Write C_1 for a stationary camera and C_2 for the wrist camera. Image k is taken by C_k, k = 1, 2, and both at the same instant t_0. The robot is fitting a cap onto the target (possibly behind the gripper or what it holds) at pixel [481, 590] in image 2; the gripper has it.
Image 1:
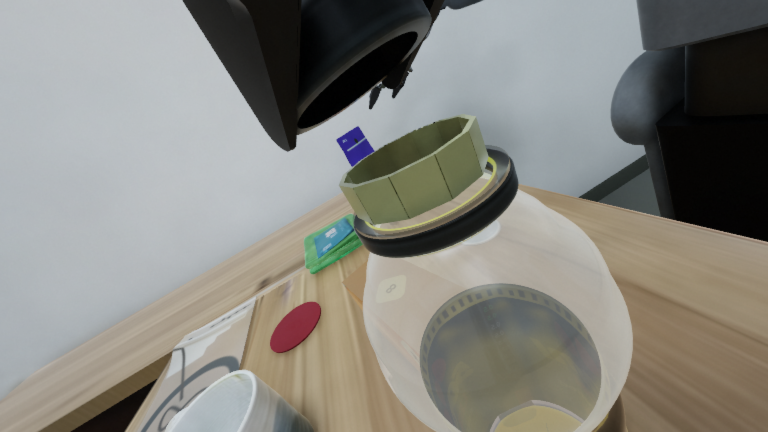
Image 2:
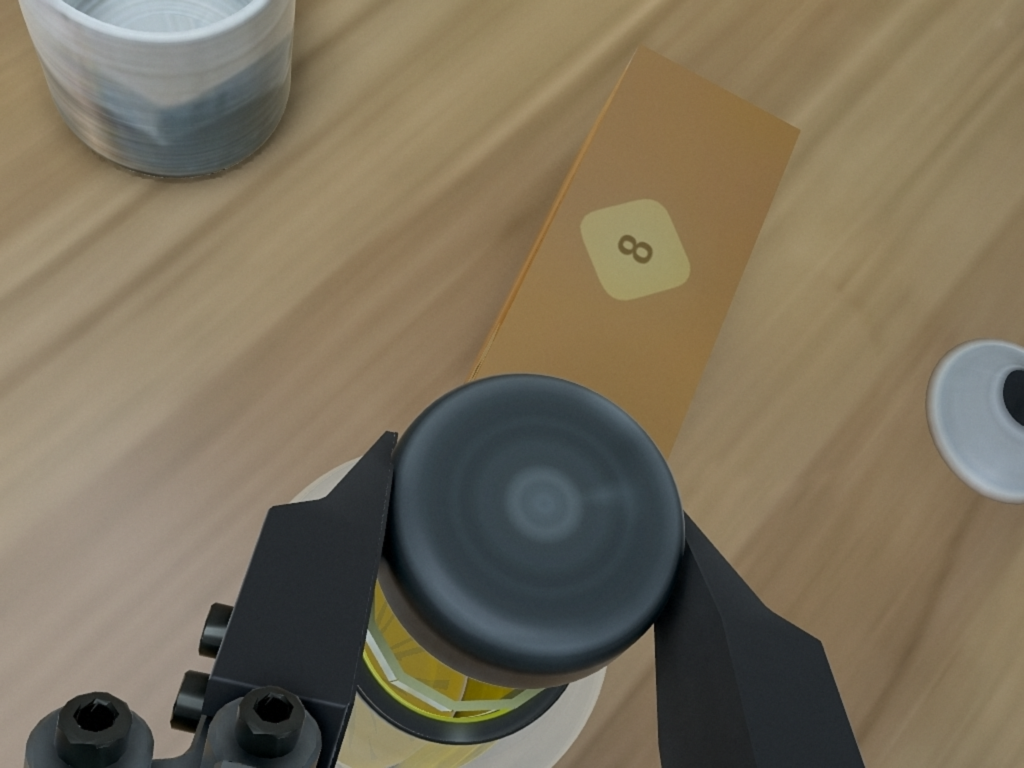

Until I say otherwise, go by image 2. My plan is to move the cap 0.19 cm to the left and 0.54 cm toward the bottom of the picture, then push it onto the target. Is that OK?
No. Swing the cap's rear end 10° toward the bottom of the picture, pivoting on its leading end. Then make that move, and slide it straight on.
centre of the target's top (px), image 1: (402, 148)
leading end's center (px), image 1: (356, 85)
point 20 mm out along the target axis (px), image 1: (363, 63)
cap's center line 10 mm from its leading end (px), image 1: (329, 44)
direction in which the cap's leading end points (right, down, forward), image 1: [0.57, 0.78, 0.27]
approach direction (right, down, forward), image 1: [0.45, 0.80, 0.39]
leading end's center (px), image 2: (519, 537)
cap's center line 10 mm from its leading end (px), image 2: (537, 512)
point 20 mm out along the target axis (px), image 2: (509, 574)
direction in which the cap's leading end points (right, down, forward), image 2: [-0.23, 0.44, 0.87]
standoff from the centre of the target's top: 1.72 cm
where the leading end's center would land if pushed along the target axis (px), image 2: (493, 554)
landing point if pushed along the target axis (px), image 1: (388, 151)
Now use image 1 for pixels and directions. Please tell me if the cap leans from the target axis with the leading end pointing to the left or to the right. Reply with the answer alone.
right
